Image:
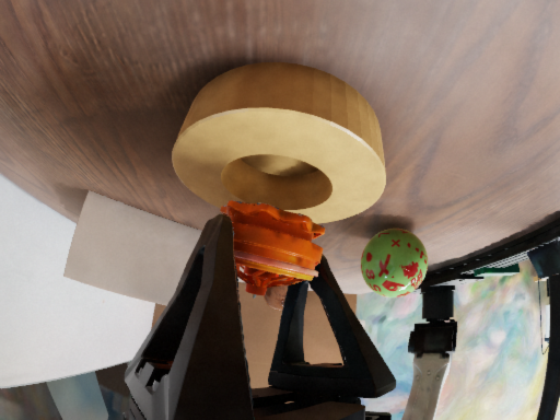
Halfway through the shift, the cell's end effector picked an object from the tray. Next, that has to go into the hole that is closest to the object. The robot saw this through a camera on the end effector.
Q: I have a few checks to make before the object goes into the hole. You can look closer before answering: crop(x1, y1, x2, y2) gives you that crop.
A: crop(200, 100, 450, 350)
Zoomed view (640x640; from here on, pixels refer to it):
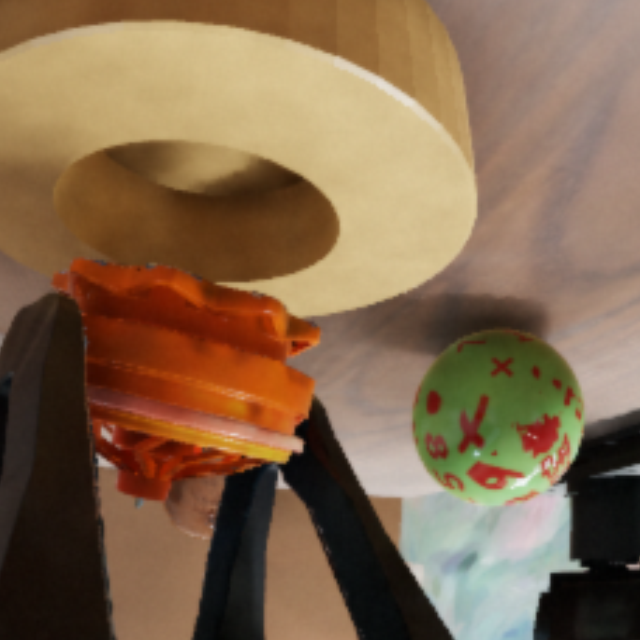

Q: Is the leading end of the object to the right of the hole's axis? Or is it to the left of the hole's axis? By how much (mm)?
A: 0.6 mm right
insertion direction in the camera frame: [0.12, -0.92, 0.39]
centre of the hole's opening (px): [194, 224]
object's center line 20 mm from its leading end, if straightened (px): [171, 411]

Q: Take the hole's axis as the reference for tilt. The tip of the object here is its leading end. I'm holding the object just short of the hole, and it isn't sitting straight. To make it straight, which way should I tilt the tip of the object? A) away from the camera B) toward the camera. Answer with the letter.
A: A

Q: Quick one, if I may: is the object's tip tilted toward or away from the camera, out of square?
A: Toward

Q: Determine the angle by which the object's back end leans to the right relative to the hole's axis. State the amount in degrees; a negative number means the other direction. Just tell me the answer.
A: -6

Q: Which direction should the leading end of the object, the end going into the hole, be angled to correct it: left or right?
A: left
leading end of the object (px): [186, 305]
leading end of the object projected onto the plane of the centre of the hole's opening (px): [196, 234]
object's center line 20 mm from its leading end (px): [160, 411]
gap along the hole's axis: 14.7 mm
